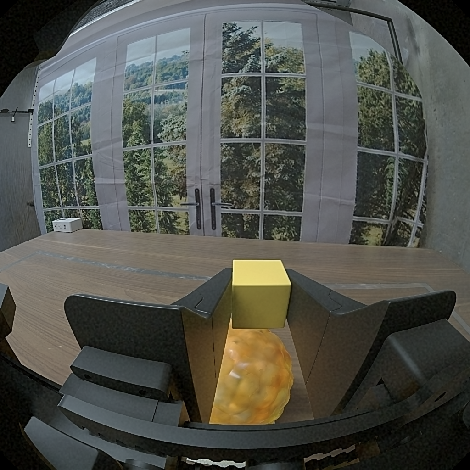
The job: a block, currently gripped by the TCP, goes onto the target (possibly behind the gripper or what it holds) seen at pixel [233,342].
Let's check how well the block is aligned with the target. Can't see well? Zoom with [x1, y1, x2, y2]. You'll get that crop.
[180, 250, 310, 380]
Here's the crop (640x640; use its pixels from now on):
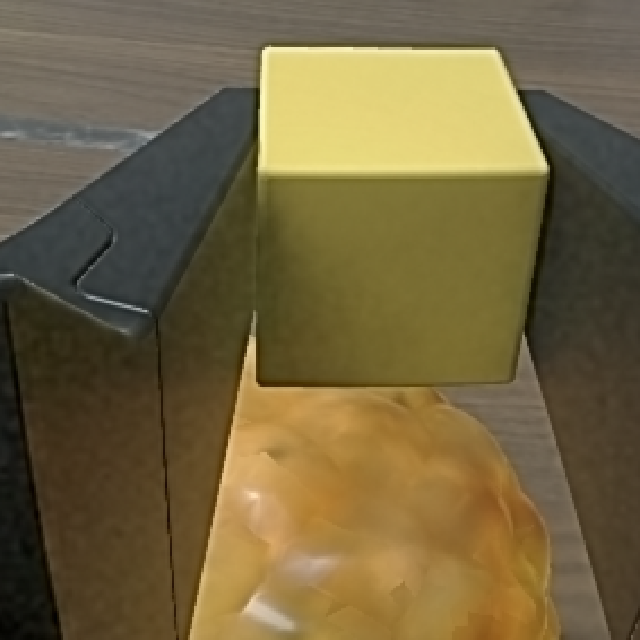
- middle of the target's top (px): (262, 456)
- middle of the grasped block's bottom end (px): (377, 311)
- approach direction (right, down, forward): [0.00, 0.96, 0.29]
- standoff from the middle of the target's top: 22.2 mm
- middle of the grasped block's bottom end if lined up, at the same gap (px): (262, 306)
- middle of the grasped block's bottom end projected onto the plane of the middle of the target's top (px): (366, 461)

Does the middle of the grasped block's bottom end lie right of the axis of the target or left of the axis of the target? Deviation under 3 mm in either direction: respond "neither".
right

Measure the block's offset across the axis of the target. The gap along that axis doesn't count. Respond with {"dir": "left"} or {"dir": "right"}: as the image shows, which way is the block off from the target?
{"dir": "right"}

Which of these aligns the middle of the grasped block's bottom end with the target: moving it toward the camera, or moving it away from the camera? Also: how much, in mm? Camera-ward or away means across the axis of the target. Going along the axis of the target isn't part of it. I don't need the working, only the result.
away, 0.3 mm

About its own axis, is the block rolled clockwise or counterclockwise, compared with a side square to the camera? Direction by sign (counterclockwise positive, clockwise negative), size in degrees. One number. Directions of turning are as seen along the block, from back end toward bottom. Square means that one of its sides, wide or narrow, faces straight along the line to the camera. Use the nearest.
7
